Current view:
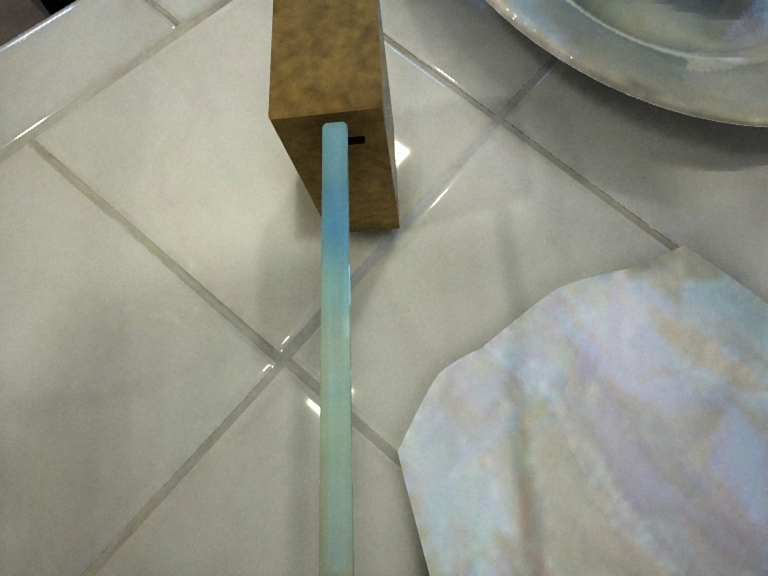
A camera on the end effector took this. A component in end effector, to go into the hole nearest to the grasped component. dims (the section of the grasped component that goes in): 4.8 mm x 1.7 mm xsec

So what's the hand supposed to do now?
Move the component 3.3 mm right and 7.4 mm away from the camera. Then slide it straight in.

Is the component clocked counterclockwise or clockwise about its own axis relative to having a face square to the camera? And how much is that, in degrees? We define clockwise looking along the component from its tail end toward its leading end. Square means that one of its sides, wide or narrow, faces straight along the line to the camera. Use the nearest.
11° counterclockwise

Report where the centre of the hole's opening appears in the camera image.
(351, 140)

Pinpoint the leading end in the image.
(335, 124)

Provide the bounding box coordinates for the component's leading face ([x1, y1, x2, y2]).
[322, 121, 347, 127]

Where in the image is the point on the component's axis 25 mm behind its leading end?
(335, 245)

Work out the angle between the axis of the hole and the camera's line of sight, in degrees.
53

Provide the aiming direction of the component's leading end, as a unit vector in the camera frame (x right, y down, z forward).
[-0.04, -0.95, 0.31]

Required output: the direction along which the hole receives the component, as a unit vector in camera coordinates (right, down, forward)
[-0.05, -0.95, 0.30]

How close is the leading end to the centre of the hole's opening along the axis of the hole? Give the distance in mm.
1.9 mm

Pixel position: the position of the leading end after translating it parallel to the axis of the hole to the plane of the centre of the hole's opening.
(334, 116)

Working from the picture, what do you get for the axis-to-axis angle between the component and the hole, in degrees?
1
